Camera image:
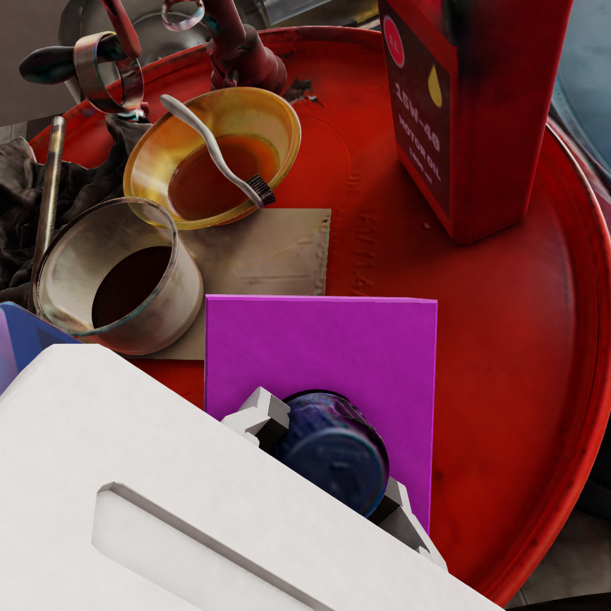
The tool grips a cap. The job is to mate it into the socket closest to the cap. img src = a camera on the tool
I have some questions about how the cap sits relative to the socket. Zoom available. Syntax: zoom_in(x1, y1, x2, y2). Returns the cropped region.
zoom_in(210, 340, 430, 560)
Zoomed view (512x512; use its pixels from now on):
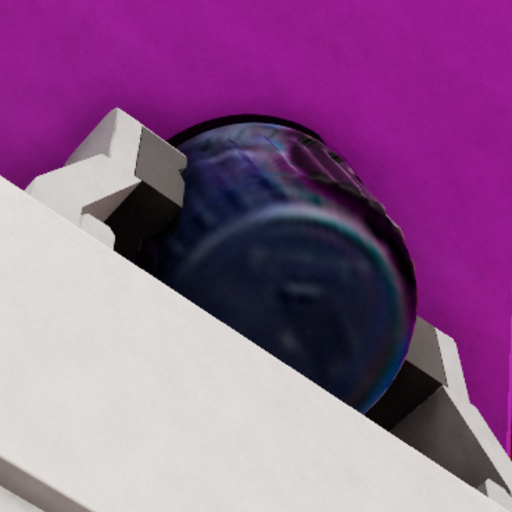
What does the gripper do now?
It's lined up and straight, so push it straight in.
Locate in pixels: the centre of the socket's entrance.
(242, 253)
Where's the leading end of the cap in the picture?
(246, 256)
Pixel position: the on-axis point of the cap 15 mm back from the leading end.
(267, 288)
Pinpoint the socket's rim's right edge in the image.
(376, 243)
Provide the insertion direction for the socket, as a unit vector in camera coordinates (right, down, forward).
[-0.21, -0.05, 0.98]
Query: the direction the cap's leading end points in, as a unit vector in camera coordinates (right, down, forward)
[-0.21, -0.07, 0.97]
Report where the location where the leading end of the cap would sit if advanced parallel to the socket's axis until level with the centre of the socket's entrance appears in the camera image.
(243, 251)
